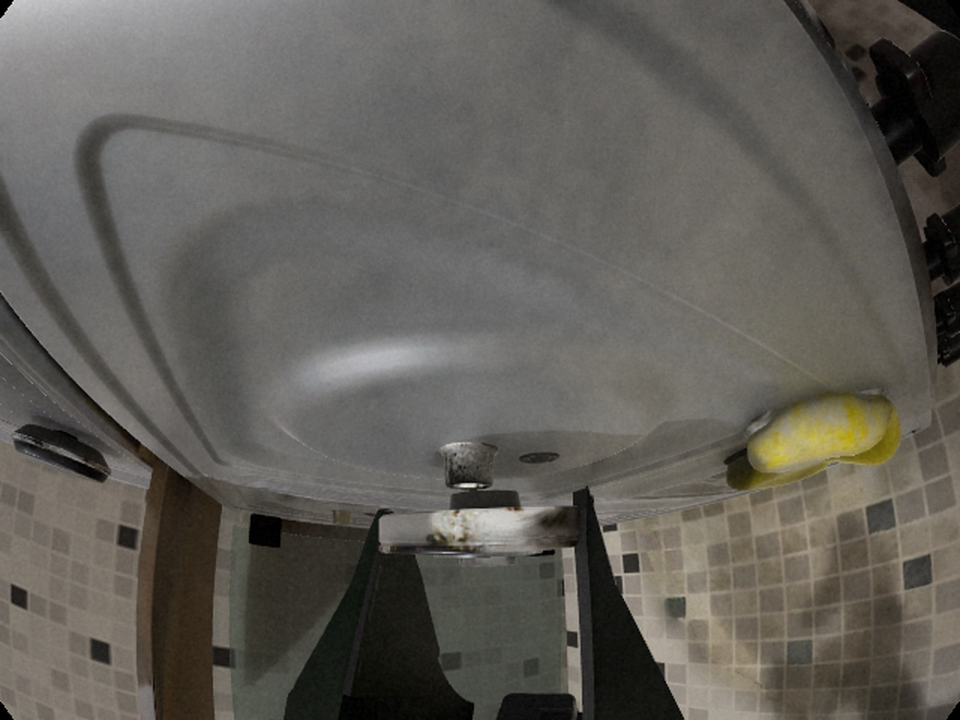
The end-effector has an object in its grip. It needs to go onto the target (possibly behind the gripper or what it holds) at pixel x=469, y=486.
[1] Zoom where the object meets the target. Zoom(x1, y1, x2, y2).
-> zoom(410, 460, 560, 610)
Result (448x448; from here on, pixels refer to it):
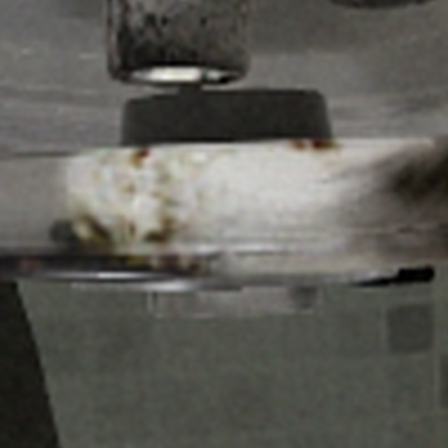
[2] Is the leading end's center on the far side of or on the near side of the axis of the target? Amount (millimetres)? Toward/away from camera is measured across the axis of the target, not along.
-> Can't tell exactly from this view: probably between 0 mm and 13 mm to the far side. A closer look or another angle would help.
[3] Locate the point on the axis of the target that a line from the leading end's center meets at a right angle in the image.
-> (179, 98)
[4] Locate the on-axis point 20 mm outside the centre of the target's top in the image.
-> (181, 265)
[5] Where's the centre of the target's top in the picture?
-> (179, 78)
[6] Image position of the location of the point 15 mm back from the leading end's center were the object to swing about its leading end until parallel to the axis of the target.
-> (226, 239)
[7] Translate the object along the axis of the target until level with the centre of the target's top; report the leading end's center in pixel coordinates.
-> (223, 82)
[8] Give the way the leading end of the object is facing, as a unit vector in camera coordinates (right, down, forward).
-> [-0.04, -0.89, 0.45]
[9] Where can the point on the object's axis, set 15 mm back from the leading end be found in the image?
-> (229, 239)
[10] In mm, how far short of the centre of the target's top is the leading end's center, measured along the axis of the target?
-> 2 mm
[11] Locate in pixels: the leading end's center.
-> (224, 102)
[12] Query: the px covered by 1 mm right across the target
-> 9.5
